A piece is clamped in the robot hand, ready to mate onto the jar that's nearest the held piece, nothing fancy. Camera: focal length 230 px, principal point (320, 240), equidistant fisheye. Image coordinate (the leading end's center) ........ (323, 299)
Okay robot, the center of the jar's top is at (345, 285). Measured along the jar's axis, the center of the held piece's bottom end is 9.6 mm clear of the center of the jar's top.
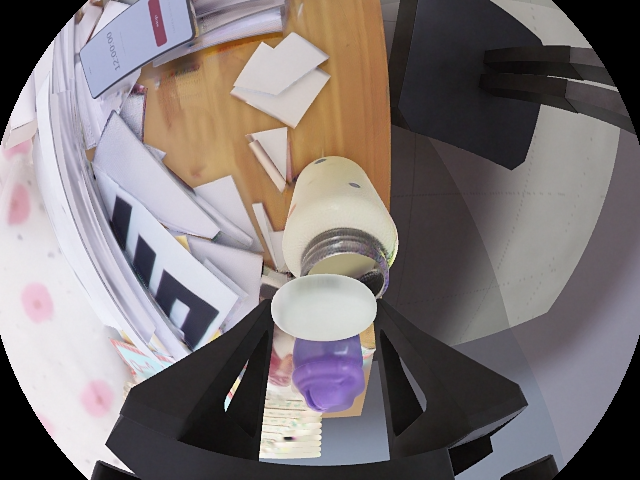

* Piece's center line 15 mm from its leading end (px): (324, 326)
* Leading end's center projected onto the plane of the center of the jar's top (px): (323, 285)
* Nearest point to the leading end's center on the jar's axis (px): (347, 298)
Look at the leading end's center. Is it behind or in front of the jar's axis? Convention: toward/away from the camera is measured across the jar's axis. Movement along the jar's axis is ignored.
In front
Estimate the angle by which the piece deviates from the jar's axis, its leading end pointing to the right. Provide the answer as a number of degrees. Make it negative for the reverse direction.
1
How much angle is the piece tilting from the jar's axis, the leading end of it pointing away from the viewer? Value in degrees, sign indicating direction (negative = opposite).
-10
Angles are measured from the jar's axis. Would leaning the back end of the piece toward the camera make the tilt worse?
No
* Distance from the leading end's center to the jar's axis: 12 mm
